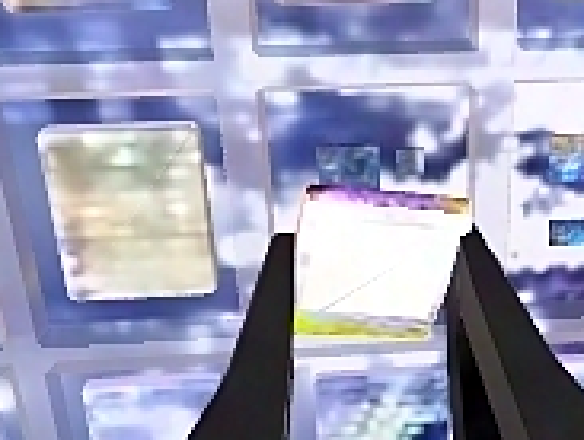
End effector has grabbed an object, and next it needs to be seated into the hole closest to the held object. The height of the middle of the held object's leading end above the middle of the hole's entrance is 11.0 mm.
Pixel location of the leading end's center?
[370, 255]
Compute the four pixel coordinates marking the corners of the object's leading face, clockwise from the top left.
[304, 178], [472, 194], [425, 318], [279, 309]
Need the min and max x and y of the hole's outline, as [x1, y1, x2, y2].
[255, 84, 478, 335]
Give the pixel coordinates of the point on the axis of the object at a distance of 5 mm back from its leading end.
[372, 278]
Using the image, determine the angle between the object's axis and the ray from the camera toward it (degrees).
49°
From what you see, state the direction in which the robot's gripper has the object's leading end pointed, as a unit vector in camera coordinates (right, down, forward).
[-0.11, -0.74, 0.67]
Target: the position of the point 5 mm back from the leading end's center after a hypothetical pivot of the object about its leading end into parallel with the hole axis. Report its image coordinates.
[372, 269]
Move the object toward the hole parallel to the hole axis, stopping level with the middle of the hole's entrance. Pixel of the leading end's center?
[367, 226]
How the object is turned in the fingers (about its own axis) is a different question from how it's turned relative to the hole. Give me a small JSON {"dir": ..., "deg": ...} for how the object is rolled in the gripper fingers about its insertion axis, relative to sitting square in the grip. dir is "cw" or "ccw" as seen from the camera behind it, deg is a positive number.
{"dir": "cw", "deg": 7}
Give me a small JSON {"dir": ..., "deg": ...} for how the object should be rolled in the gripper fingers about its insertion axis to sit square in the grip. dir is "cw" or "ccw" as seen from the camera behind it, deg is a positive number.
{"dir": "ccw", "deg": 7}
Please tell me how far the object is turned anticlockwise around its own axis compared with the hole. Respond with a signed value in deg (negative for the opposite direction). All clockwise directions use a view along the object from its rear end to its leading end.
-11
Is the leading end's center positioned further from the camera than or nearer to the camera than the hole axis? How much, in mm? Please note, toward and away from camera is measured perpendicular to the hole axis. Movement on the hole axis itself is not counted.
Further, 1.9 mm
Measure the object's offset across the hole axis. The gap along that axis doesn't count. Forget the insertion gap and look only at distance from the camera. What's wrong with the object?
Too far from the camera.
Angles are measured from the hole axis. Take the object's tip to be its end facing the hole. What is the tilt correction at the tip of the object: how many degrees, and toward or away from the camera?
22° away from the camera
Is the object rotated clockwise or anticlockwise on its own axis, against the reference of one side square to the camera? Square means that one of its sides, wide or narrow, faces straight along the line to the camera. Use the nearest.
Clockwise
